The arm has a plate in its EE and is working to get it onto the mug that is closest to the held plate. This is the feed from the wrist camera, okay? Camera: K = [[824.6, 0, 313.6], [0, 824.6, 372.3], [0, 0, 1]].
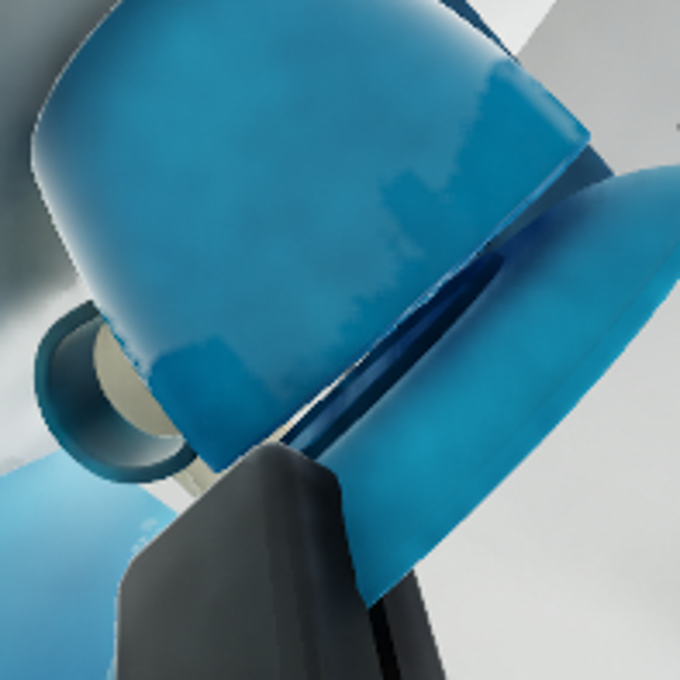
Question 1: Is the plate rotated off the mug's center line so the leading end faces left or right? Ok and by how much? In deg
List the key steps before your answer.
Leading end at (338, 393)
10 mm back along its center line: (392, 449)
If it were straight, that would be at (391, 451)
The difference has a component of 2.2 px right
At about 7.76 px/mm, that's 2.2 / 7.76 = 0.3 mm
Its tail end leans asin(0.3 / 10) = 2° that way, so its leading end points left
Final answer: 2° left
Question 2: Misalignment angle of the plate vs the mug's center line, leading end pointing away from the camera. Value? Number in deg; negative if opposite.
1
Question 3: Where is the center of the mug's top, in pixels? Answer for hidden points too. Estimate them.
(396, 309)
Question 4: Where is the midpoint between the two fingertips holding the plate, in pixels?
(257, 524)
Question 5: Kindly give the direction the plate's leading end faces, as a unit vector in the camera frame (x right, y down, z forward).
[-0.69, -0.72, -0.02]
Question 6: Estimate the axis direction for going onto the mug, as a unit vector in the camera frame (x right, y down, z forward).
[-0.67, -0.74, -0.03]
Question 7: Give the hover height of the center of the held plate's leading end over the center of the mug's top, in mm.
3.3
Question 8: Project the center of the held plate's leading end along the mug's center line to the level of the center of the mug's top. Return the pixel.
(321, 374)
